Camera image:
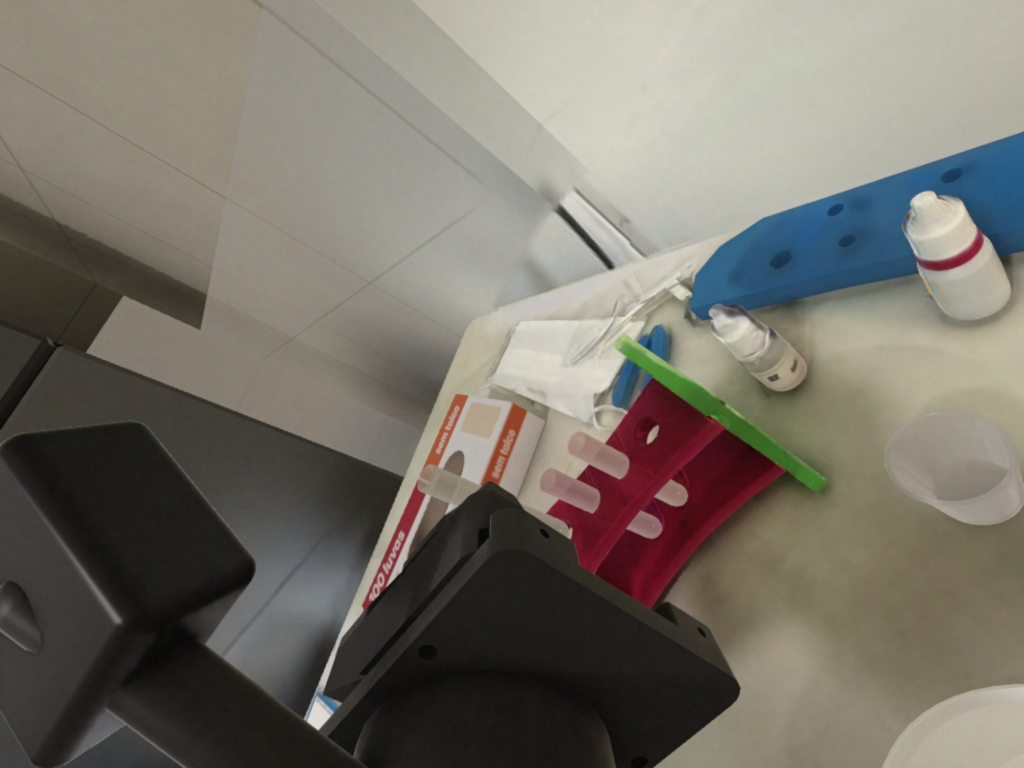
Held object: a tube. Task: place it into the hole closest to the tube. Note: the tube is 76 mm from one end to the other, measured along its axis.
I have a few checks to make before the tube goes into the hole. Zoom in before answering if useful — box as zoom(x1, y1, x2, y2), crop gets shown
zoom(520, 490, 620, 590)
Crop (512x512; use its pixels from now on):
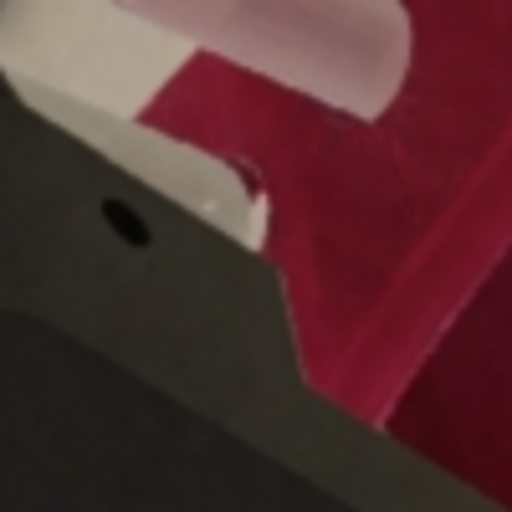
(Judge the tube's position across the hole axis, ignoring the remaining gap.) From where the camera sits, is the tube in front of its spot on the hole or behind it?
in front
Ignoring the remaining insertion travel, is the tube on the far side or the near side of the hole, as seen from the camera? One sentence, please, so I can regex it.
It is on the near side.
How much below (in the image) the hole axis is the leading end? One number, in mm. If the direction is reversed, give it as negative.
0.3
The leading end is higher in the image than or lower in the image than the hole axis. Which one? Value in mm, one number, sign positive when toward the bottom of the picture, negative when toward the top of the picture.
0.3
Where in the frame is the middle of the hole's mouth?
[212, 222]
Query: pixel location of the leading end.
[232, 234]
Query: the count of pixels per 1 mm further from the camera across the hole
7.4
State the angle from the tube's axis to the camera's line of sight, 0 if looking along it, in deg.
48.4
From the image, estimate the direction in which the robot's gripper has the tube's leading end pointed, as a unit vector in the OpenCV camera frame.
[0.76, 0.44, 0.48]
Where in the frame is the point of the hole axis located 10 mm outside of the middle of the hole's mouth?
[133, 191]
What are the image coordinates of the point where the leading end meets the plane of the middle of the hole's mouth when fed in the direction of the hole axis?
[251, 241]
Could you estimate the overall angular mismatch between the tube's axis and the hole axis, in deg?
1.0
